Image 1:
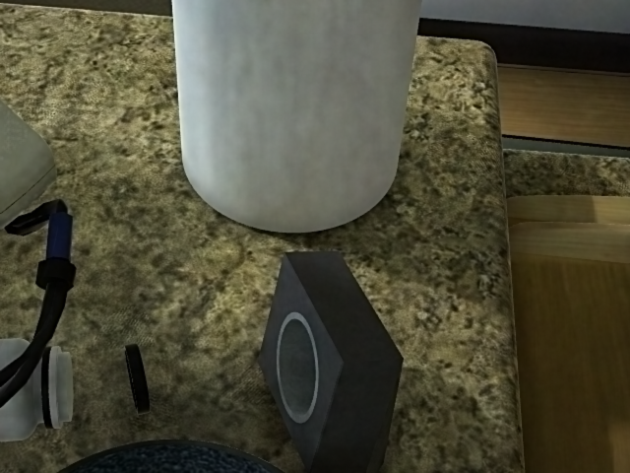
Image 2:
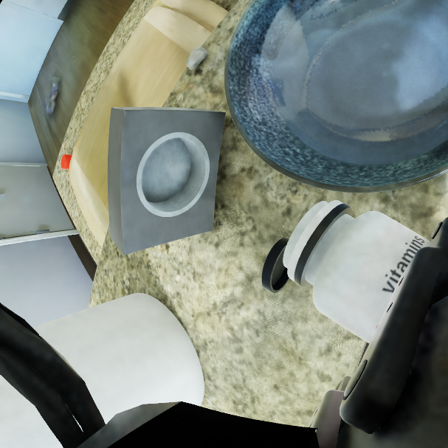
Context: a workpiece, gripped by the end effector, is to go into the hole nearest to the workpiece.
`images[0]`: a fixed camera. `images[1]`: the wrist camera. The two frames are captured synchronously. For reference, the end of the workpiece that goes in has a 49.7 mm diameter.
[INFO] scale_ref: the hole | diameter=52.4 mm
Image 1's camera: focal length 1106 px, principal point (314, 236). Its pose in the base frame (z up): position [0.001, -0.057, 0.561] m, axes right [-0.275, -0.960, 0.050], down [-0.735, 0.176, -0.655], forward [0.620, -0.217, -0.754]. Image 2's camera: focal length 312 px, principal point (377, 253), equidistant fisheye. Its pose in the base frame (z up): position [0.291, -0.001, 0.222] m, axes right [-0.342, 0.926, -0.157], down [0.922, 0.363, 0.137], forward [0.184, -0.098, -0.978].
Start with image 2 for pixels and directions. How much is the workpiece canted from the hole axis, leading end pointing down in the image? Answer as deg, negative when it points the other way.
-6
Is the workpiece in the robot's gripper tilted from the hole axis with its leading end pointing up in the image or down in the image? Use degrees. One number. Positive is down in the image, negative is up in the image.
-6
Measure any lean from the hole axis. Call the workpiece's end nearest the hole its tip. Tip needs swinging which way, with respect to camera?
Away from the camera.
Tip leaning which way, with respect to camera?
Toward the camera.
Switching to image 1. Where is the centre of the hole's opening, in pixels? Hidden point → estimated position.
(296, 367)
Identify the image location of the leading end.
(69, 386)
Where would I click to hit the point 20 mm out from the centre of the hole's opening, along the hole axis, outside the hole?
(261, 369)
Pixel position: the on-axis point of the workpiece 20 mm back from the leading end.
(28, 388)
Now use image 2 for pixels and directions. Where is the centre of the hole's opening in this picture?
(174, 175)
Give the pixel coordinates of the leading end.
(306, 234)
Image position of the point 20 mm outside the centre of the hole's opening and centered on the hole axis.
(188, 182)
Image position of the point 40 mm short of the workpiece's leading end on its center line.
(383, 282)
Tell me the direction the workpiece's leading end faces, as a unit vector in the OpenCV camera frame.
[-0.85, -0.52, 0.08]
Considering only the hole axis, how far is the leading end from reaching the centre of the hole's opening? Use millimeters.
122.0 mm
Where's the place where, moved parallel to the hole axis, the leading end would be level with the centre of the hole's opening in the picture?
(176, 171)
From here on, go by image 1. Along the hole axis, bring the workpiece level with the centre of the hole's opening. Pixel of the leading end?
(297, 371)
